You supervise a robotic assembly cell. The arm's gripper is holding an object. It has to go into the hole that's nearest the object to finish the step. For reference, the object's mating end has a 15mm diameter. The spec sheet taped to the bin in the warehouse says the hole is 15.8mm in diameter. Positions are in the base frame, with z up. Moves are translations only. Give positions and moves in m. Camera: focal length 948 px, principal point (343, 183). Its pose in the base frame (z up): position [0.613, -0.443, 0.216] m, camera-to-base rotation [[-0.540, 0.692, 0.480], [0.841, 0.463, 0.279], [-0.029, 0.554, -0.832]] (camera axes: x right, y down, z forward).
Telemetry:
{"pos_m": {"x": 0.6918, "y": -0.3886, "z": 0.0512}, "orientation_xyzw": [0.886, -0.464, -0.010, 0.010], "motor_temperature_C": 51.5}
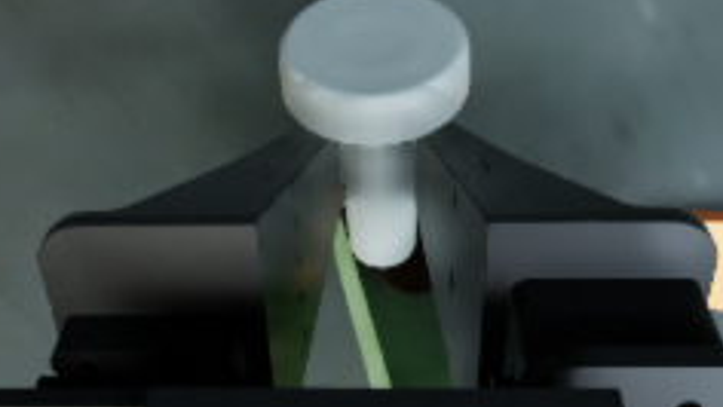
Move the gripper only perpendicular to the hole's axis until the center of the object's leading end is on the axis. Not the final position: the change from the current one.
{"x": -0.0036, "y": 0.0057, "z": 0.0015}
